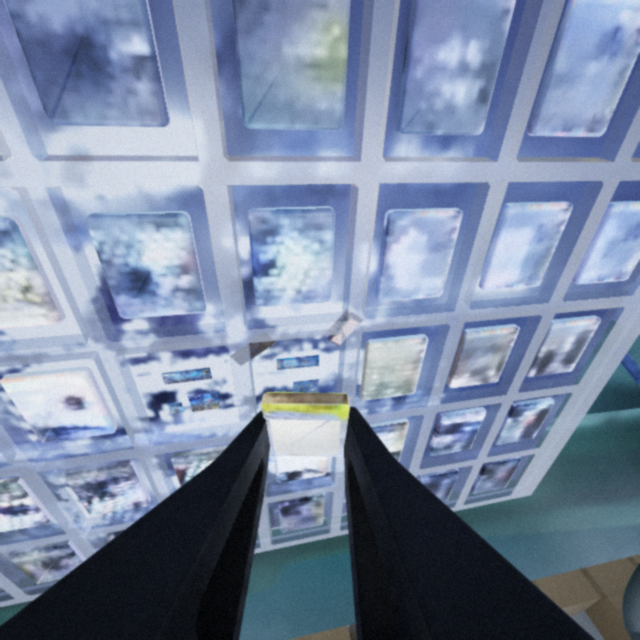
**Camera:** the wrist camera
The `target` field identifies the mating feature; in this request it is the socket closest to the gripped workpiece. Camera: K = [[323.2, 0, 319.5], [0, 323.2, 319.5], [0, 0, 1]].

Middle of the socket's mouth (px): x=298, y=385
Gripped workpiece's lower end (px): x=307, y=419
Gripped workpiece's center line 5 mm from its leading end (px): x=306, y=433
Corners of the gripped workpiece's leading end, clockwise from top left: x=262, y=390, x=349, y=391, x=344, y=443, x=273, y=442
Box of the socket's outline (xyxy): [246, 333, 346, 431]
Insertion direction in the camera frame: [-0.20, -0.53, 0.83]
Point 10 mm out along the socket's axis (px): x=302, y=404
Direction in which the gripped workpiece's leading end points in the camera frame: [0.02, -0.67, 0.74]
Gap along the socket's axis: 21.6 mm
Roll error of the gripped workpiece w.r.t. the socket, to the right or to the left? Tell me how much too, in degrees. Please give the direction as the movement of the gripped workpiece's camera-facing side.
Left, 3°
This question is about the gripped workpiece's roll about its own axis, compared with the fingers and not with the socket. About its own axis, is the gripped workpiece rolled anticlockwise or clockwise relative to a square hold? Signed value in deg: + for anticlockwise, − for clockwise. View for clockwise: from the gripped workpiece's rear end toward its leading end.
3
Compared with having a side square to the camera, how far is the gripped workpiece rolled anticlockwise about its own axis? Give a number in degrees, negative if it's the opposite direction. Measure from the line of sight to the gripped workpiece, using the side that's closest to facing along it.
4
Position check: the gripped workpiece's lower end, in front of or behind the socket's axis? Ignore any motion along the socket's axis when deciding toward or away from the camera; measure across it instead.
In front
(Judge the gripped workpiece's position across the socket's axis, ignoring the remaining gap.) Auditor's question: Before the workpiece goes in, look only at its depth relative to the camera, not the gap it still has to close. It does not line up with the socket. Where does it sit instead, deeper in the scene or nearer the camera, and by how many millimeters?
Nearer the camera, 4.9 mm
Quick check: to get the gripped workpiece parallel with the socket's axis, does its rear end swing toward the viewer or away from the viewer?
Toward
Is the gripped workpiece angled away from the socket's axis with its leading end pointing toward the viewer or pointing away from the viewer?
Toward
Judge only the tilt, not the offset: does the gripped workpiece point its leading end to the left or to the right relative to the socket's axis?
Right
